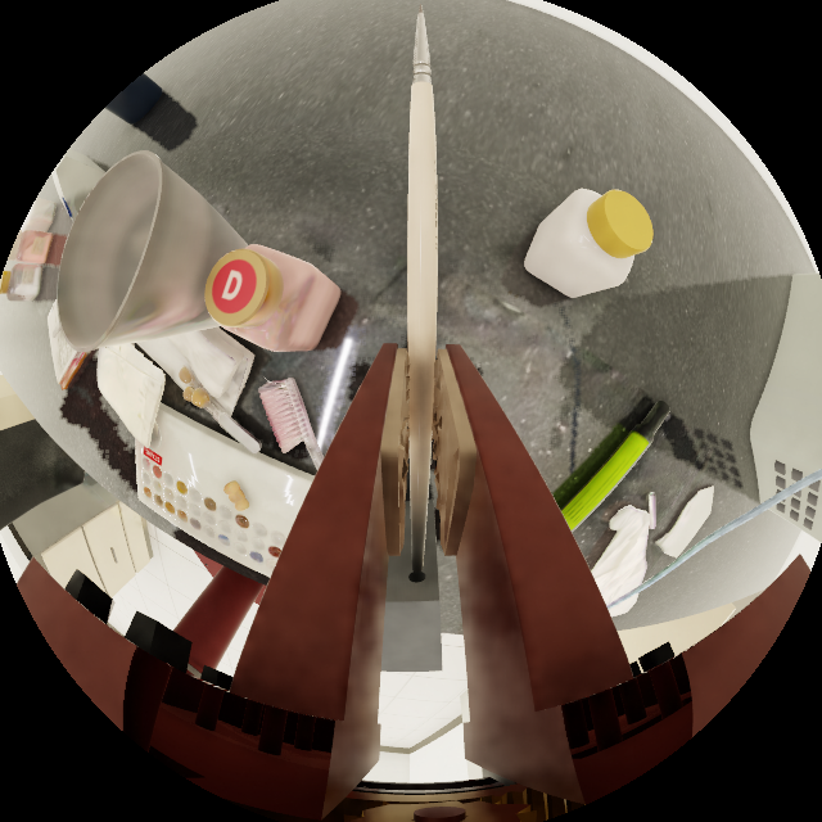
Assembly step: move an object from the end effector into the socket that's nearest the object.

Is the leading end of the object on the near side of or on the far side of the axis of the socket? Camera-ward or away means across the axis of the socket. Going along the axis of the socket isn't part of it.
Near side

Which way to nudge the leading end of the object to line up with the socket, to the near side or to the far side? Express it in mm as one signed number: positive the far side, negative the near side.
1.4

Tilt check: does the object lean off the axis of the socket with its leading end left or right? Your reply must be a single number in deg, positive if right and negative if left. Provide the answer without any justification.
-4

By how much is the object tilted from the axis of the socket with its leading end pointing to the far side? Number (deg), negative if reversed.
14

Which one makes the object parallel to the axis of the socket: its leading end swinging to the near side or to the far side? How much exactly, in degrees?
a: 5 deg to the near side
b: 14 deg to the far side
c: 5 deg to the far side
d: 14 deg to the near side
d

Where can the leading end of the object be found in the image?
(417,570)

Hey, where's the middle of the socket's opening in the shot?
(417,576)

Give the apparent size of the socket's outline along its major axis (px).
18 px

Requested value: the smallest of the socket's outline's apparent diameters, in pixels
11 px

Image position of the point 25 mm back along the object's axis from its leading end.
(418,528)

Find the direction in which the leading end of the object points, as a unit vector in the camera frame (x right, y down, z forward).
[0.00, 0.91, 0.42]

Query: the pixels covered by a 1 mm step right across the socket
2.5

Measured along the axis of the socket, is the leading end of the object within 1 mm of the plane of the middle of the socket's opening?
No

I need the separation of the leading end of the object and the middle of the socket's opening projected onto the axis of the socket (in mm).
4.7 mm

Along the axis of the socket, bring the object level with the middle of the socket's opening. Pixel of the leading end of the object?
(418,578)

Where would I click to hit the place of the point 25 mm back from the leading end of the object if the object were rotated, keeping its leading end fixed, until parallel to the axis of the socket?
(412,517)
